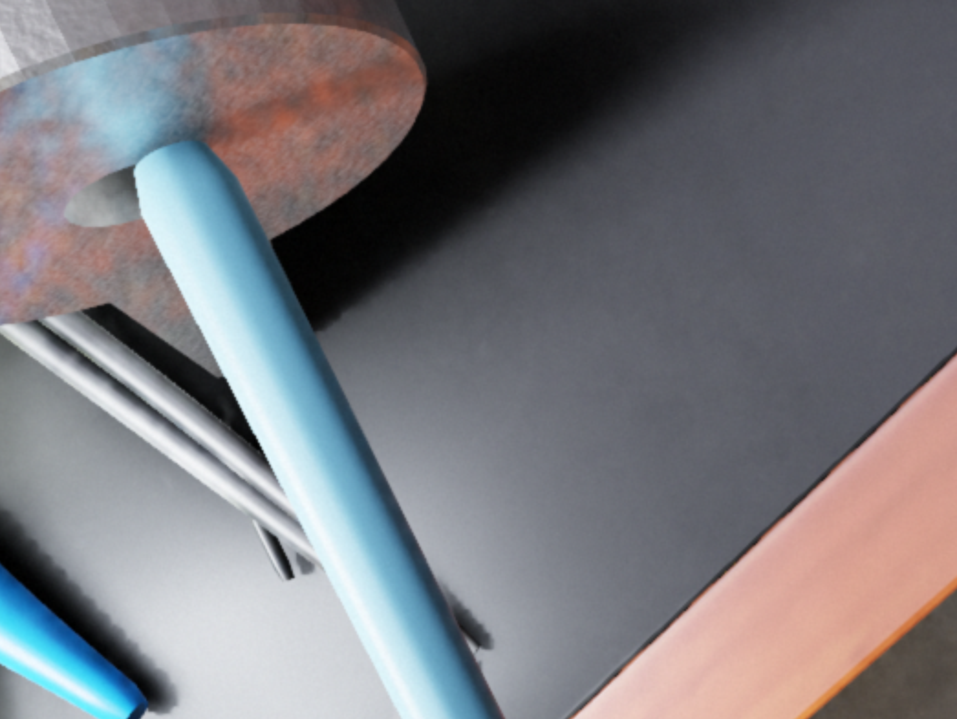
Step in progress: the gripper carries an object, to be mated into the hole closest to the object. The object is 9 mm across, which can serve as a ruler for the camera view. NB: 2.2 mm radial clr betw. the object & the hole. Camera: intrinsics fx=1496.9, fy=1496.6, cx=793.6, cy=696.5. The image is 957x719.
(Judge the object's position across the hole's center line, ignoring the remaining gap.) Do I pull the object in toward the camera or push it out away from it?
Push it out away from the camera, 7.2 mm.
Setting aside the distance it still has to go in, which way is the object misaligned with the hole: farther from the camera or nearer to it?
Nearer
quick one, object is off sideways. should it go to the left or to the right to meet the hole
to the left
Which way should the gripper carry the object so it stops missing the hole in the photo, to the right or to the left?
It should carry it to the left.
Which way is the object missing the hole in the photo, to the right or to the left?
It's missing it to the right.
